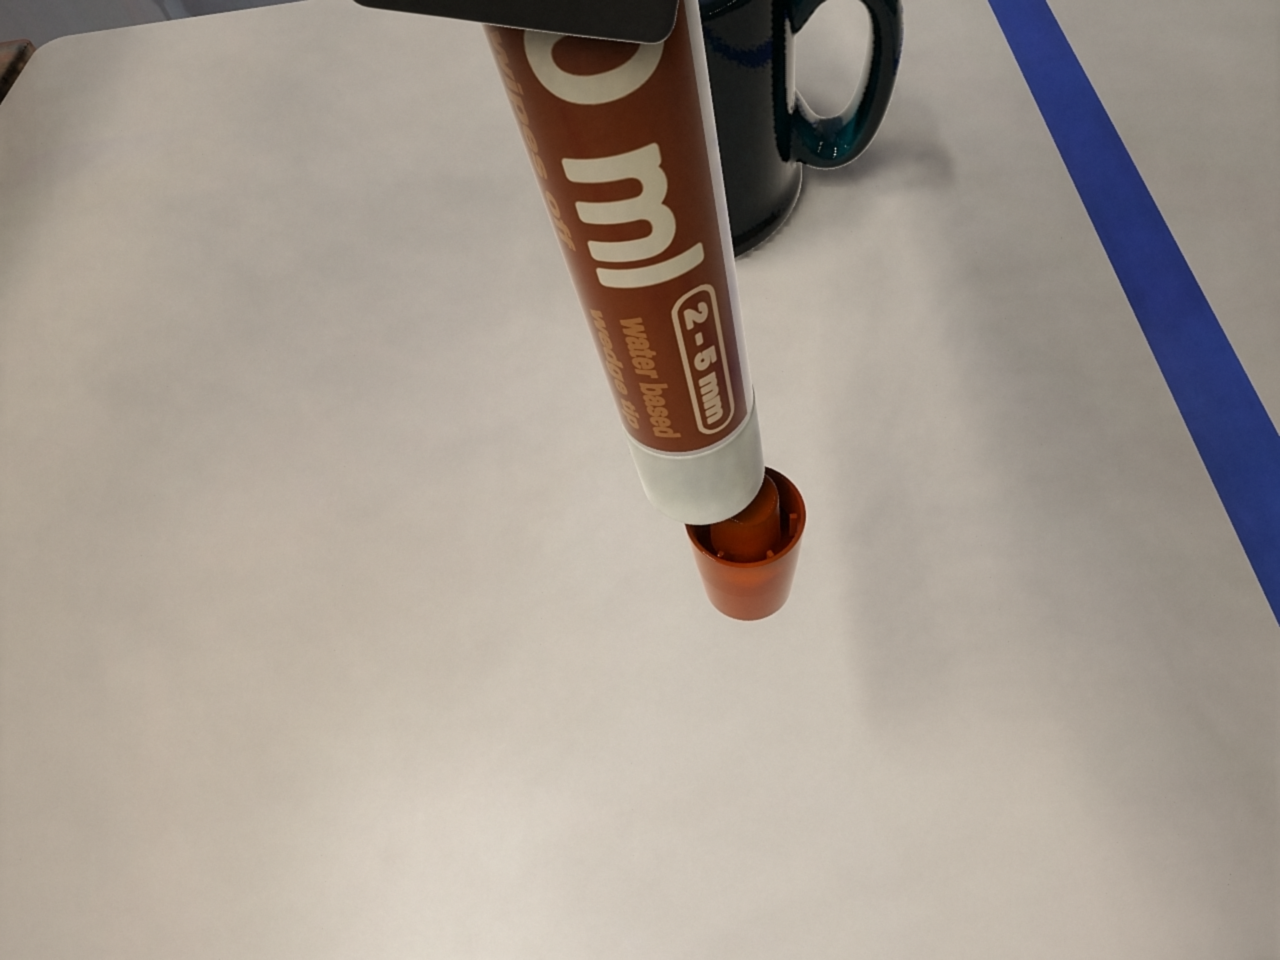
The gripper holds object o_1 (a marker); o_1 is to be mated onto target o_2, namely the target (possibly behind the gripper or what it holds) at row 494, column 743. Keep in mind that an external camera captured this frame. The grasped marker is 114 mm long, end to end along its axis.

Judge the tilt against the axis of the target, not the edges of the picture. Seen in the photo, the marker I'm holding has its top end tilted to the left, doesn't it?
Yes
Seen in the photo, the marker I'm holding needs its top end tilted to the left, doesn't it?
No
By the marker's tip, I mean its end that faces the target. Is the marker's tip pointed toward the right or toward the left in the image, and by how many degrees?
Toward the right, 4°
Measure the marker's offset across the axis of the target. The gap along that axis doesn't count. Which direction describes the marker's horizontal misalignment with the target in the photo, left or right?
Left
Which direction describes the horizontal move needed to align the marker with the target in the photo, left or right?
Right
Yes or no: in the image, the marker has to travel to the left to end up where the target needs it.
No
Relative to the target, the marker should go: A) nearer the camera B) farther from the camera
A
